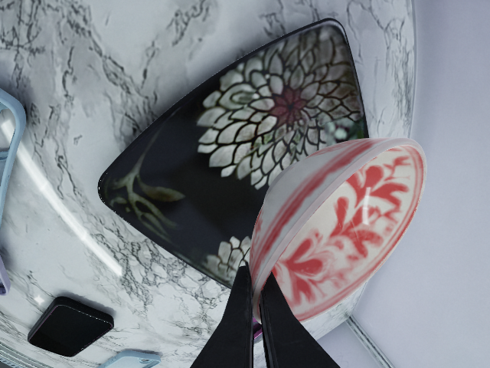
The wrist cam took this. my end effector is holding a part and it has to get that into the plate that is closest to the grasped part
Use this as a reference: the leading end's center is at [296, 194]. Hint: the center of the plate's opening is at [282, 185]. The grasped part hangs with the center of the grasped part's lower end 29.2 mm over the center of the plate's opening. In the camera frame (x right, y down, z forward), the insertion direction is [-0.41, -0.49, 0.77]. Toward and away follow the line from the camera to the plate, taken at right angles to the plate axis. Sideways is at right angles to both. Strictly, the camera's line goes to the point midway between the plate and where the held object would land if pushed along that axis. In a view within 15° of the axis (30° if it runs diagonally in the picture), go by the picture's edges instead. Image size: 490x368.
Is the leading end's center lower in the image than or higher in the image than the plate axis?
Higher

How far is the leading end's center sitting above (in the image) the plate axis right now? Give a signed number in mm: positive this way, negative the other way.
2.3

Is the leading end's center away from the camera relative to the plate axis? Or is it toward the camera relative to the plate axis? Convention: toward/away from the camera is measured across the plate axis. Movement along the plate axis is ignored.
Toward

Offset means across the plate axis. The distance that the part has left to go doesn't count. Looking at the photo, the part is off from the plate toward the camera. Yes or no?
Yes
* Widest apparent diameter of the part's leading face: 77 px
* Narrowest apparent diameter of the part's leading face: 50 px
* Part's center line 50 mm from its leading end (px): [351, 244]
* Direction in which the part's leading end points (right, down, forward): [-0.42, -0.48, 0.77]
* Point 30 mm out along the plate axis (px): [305, 207]
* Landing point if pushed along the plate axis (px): [273, 173]
